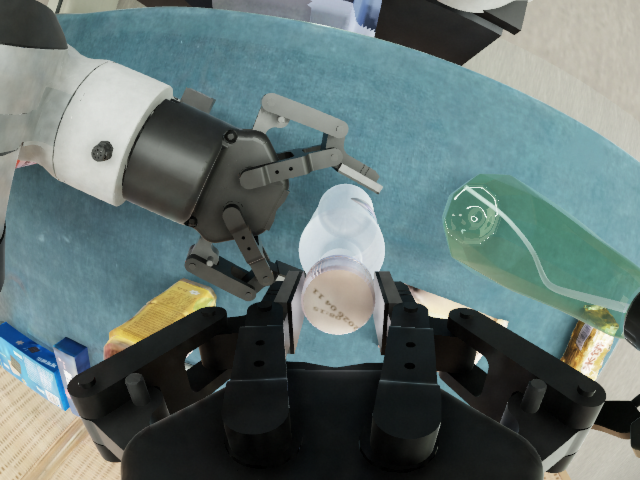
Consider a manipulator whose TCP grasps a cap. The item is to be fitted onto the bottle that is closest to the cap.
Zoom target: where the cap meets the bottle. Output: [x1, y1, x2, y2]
[280, 220, 400, 340]
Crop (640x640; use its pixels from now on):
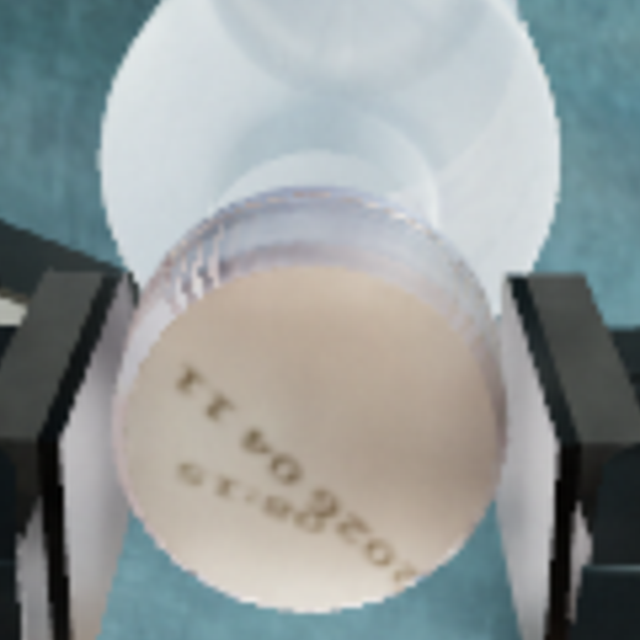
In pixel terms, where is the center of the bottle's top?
(318, 268)
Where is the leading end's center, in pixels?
(314, 365)
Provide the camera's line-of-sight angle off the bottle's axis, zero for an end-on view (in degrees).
19°
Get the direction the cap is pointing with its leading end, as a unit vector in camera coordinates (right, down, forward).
[0.06, -0.18, 0.98]
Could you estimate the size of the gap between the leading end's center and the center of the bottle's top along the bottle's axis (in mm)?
28 mm
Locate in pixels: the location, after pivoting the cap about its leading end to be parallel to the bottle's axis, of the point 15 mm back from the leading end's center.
(308, 436)
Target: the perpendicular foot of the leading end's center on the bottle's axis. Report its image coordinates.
(310, 371)
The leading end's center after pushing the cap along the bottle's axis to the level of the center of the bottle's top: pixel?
(321, 263)
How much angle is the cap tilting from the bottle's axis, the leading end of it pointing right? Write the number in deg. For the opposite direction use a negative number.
-1
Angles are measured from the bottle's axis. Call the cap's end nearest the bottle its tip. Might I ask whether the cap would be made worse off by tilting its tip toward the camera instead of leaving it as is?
No
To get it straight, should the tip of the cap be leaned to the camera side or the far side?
Lean it 4° to the camera side.
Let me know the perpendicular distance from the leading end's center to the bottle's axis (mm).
1 mm
